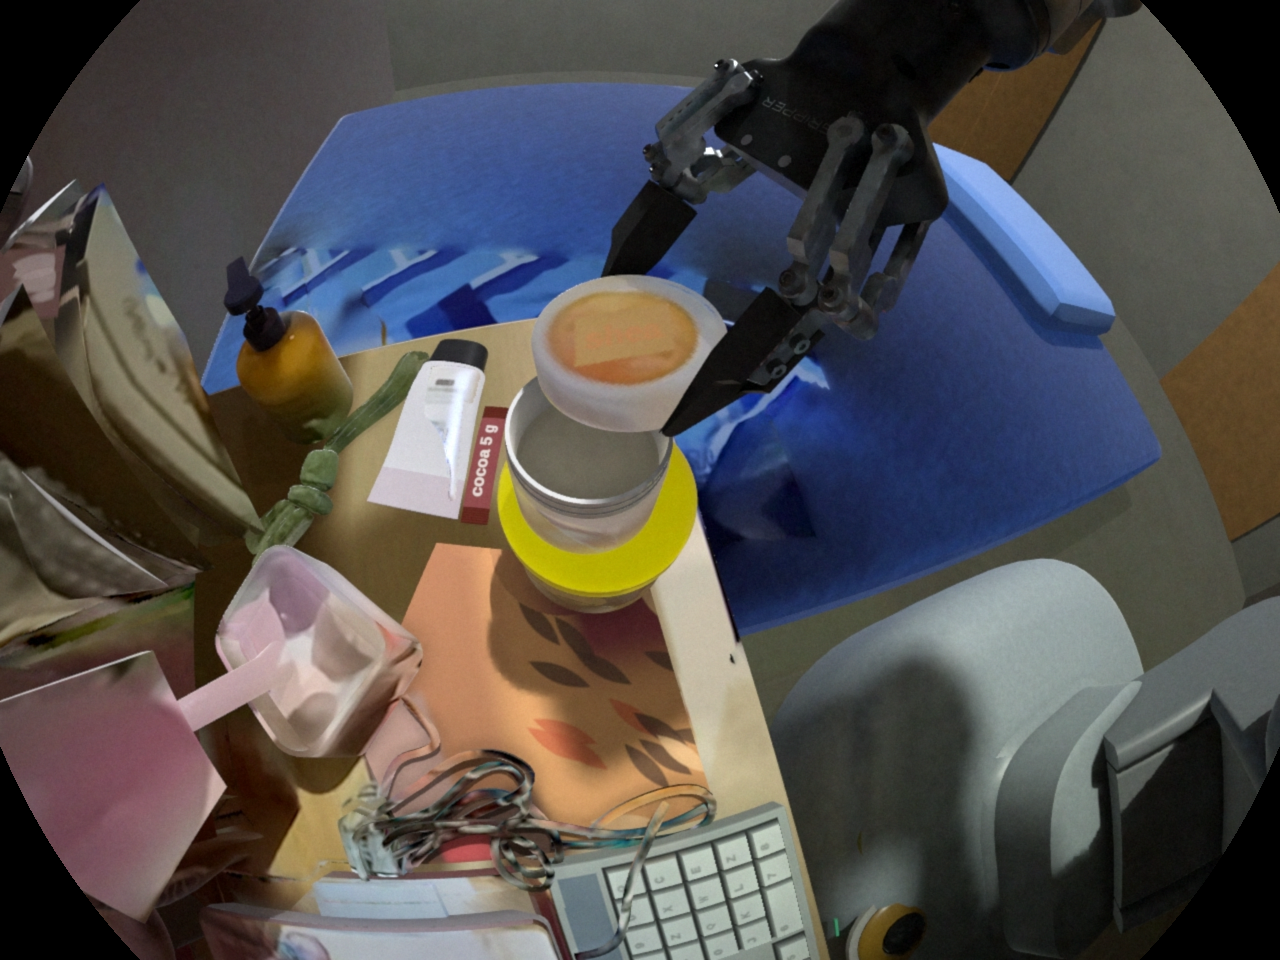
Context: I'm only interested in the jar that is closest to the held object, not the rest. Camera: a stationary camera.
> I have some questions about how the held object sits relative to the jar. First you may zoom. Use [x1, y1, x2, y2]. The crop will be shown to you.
[480, 150, 870, 540]
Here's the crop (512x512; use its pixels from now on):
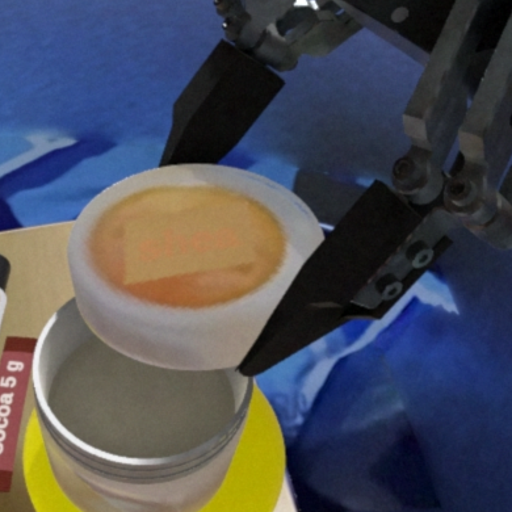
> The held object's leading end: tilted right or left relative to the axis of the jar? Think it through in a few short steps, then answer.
Leading end at (196, 275)
10 mm back along its center line: (196, 248)
If it were straight, that would be at (200, 251)
The difference has a component of 4.2 px left
At about 3.7 px/mm, that's 4.2 / 3.7 = 1.1 mm
Its top leans asin(1.1 / 10) = 6° that way, so its leading end points right
Final answer: Right
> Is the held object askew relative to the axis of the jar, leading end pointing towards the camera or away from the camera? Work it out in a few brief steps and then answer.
Leading end at (196, 275)
10 mm back along its center line: (196, 248)
If it were straight, that would be at (200, 251)
The difference has a component of 2.5 px away from the camera
At about 2.66 px/mm, that's 2.5 / 2.66 = 0.9 mm
Its top leans asin(0.9 / 10) = 5° that way, so its leading end points towards the camera
Final answer: Towards
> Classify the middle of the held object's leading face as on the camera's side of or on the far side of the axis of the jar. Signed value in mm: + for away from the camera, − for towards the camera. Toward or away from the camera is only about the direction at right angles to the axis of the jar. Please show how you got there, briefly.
Leading end at (196, 275), jar at (143, 361)
Gap along the axis ≈ 11.4 mm
Pushed straight on, it lands at (192, 300)
Its miss has a component of 66.8 px away from the camera
Scale that way ≈ 2.82 px/mm
Offset = 66.8 / 2.82 = 23.7 mm
Final answer: +23.7
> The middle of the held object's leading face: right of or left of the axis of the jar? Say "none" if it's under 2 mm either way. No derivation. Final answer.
Right
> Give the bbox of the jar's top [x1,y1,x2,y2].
[32, 276, 254, 465]
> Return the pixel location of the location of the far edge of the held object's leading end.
(204, 202)
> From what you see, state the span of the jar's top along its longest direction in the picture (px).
222
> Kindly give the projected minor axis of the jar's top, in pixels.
187
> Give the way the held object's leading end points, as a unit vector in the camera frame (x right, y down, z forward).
[-0.01, 0.53, 0.85]
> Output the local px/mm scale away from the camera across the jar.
3.0
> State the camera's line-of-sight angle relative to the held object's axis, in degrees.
46
